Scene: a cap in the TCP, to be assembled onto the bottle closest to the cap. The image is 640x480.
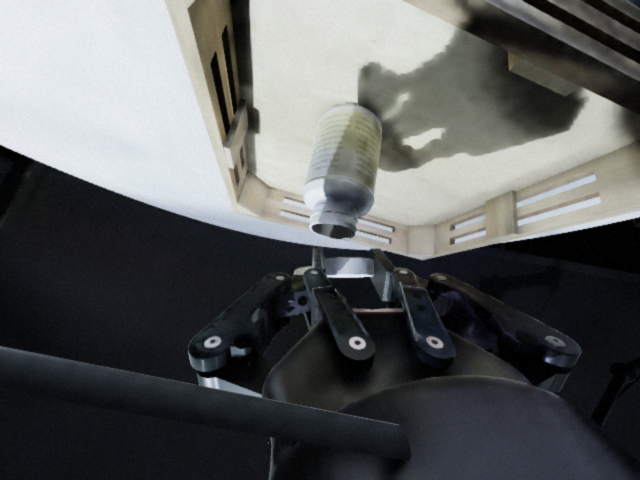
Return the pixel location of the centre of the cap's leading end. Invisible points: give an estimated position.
[346, 260]

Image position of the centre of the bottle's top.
[331, 231]

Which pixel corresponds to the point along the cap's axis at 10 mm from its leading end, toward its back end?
[346, 274]

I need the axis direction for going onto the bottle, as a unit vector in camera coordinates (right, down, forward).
[0.18, -0.94, 0.28]

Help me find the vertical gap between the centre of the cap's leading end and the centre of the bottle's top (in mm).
20 mm

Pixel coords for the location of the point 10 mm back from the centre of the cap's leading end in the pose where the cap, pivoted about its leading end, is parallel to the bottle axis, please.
[344, 274]

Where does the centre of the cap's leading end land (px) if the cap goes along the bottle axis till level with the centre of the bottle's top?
[350, 235]

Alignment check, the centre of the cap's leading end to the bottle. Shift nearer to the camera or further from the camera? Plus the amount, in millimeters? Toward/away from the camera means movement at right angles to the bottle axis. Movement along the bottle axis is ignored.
Hard to tell from this view: somewhere between 11 mm nearer and 1 mm nearer. A closer look or another angle would help.

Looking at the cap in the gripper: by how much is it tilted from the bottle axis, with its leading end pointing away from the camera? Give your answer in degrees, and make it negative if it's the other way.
-5

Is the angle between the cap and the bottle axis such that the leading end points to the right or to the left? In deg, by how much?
left, 10°

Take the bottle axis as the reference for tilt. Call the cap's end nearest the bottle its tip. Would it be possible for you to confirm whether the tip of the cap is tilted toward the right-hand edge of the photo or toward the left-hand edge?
It is tilted toward the left-hand edge.
